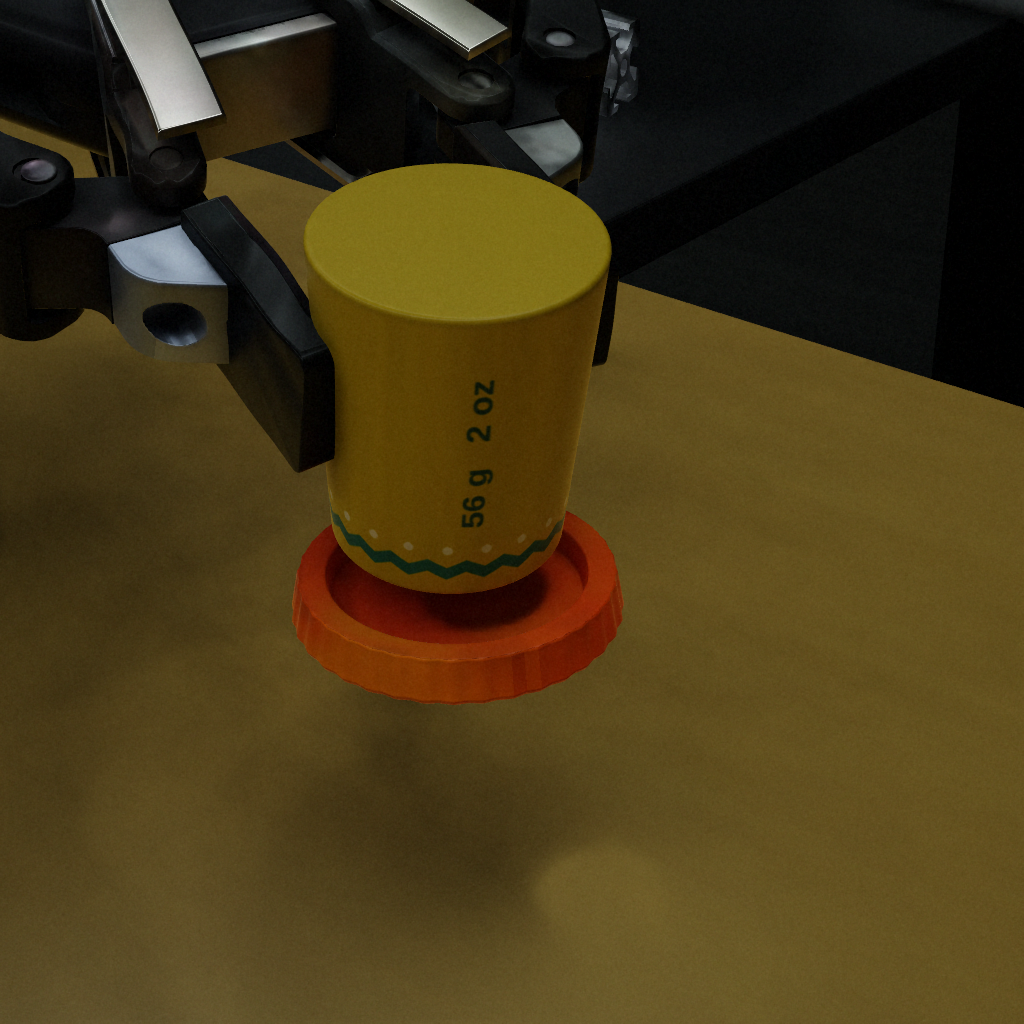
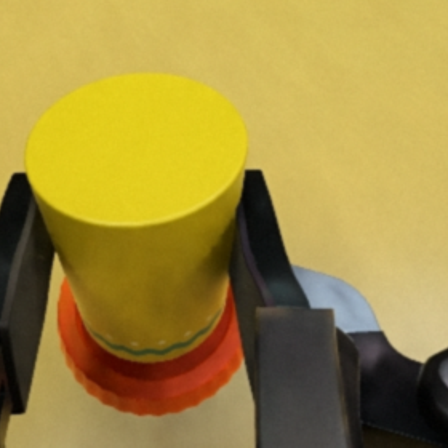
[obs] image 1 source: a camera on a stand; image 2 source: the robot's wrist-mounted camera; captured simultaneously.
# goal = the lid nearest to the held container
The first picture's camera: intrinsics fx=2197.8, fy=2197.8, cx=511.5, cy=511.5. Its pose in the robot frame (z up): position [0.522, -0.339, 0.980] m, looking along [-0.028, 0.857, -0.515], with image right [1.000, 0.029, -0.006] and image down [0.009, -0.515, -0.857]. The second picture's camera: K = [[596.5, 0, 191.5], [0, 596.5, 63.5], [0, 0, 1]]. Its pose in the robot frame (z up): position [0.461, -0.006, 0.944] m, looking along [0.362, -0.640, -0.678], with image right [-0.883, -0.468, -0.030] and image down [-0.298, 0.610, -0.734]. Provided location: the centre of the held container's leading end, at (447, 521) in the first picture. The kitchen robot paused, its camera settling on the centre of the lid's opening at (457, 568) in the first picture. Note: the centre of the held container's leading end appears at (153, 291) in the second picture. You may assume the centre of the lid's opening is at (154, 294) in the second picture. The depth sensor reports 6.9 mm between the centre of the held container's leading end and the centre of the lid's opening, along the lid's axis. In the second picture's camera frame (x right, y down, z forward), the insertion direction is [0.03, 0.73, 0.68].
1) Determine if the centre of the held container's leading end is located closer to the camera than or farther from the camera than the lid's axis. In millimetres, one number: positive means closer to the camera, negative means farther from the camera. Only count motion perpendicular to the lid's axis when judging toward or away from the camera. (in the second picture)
2.6
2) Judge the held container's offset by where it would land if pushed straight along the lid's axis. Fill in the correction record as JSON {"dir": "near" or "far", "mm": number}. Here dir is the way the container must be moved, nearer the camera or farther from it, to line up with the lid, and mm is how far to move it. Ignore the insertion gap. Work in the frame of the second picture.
{"dir": "far", "mm": 2.6}
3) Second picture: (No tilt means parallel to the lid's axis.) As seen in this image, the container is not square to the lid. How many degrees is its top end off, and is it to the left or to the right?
1.6 degrees, to the right
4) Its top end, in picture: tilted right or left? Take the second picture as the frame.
right
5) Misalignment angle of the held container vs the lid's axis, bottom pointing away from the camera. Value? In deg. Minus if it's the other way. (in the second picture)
-7.2
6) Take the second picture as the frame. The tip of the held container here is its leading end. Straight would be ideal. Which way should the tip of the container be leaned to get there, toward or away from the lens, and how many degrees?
Away from the lens, 7.2°
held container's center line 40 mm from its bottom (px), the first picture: (455, 293)
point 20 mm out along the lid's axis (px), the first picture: (454, 452)
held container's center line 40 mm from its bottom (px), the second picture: (140, 170)
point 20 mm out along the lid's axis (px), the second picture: (148, 252)
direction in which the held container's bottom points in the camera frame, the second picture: [0.03, 0.82, 0.58]
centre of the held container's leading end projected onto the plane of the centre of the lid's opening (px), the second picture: (155, 305)
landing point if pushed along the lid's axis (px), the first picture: (448, 560)
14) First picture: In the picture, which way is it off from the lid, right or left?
left
